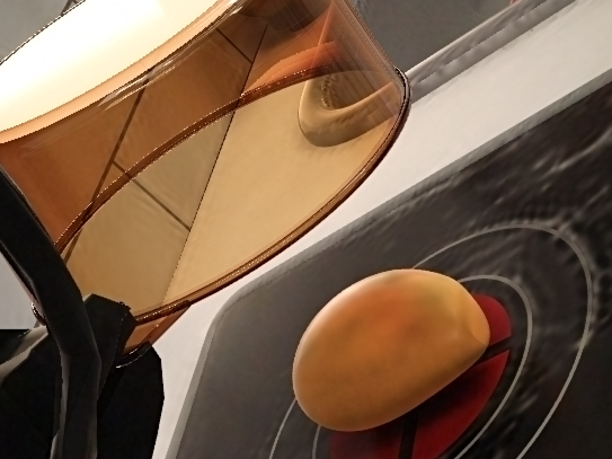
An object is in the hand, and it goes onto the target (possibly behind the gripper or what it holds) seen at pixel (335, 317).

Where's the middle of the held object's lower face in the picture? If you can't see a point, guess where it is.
(219, 192)
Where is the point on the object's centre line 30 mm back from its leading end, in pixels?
(135, 64)
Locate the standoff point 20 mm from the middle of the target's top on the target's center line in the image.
(268, 257)
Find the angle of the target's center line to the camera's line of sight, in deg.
64 deg
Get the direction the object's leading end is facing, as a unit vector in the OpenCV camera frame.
[0.48, 0.76, 0.43]
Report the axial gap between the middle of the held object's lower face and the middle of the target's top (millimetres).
37 mm
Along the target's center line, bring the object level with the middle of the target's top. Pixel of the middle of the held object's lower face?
(347, 308)
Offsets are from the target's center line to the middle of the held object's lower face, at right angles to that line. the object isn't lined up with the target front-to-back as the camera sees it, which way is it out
forward, toward the camera
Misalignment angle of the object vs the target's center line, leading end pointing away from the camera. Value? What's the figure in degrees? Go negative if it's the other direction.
+1
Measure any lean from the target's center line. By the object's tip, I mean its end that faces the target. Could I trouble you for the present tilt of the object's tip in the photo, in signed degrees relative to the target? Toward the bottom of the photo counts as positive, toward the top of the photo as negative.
+13°
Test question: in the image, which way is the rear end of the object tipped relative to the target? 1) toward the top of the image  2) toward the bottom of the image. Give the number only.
1
